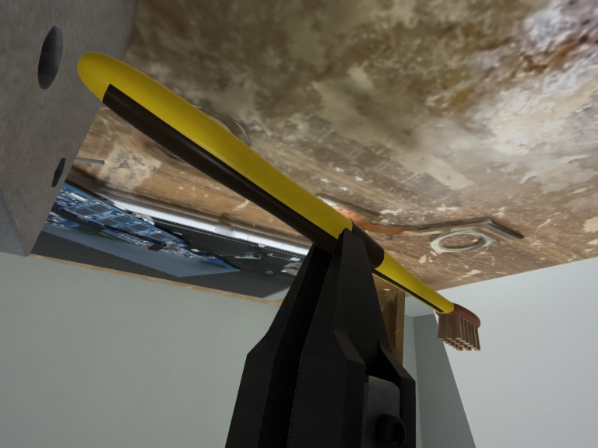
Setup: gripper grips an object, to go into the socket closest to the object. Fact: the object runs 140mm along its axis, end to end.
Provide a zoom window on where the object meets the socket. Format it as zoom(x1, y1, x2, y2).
zoom(0, 0, 350, 350)
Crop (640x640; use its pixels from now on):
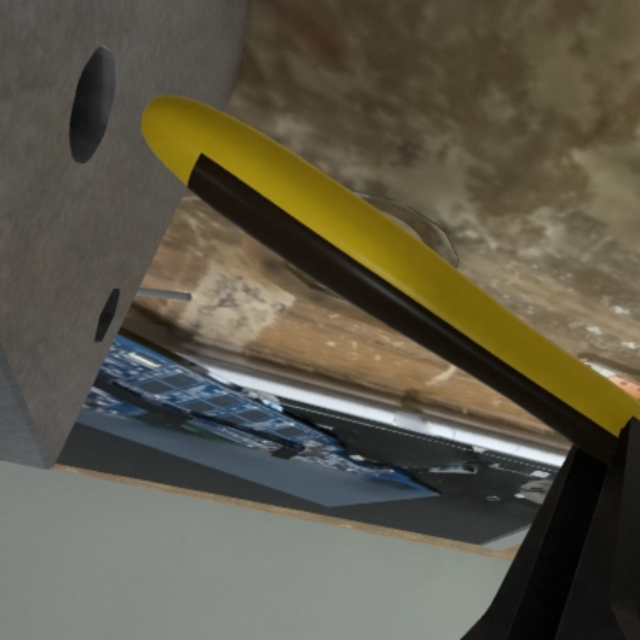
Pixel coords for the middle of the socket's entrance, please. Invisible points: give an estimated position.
(93, 107)
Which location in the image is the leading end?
(147, 111)
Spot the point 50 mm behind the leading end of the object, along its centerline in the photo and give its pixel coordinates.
(540, 377)
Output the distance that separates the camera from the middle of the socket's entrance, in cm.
7.6 cm
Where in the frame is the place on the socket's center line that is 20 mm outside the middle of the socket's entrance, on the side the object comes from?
(307, 205)
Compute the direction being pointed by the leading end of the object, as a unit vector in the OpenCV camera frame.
[-0.74, -0.48, -0.47]
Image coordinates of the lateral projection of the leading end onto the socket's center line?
(147, 131)
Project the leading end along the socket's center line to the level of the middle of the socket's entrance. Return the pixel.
(91, 85)
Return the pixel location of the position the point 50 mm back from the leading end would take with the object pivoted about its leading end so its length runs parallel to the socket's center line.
(573, 311)
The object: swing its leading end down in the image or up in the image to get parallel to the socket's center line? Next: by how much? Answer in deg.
down, 11°
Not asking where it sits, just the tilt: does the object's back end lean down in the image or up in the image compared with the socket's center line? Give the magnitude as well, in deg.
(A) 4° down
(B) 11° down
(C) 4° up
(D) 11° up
B
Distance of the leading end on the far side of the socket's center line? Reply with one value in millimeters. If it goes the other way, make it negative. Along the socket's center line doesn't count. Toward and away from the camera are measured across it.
-2
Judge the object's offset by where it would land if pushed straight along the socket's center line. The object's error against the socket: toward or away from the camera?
Toward
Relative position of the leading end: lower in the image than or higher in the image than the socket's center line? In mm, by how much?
higher, 2 mm
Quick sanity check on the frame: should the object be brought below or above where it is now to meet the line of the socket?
Below
